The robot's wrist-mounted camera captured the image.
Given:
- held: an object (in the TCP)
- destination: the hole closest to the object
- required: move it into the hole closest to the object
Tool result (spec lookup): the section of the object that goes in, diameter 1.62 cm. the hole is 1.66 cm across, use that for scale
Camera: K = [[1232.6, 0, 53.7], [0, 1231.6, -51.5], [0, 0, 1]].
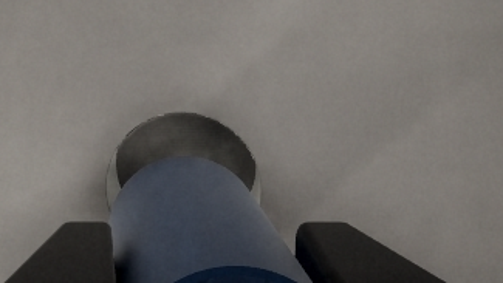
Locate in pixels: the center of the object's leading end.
(184, 231)

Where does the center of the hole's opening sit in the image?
(182, 189)

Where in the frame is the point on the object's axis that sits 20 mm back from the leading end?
(199, 276)

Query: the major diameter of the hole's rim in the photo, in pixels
156 px

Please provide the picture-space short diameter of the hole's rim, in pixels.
149 px

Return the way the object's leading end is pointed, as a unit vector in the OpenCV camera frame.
[0.04, 0.03, 1.00]

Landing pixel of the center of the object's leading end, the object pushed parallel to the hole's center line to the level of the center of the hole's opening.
(185, 220)

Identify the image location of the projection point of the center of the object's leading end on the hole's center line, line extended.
(181, 199)

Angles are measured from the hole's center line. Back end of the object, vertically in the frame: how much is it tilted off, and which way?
3°, up

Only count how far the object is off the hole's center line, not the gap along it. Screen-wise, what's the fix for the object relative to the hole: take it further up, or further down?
Take it further up on the screen.

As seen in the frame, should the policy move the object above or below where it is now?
Above

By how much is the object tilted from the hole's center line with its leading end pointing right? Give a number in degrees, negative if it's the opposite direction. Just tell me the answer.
-5

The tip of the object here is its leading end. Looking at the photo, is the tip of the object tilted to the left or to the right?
To the left.
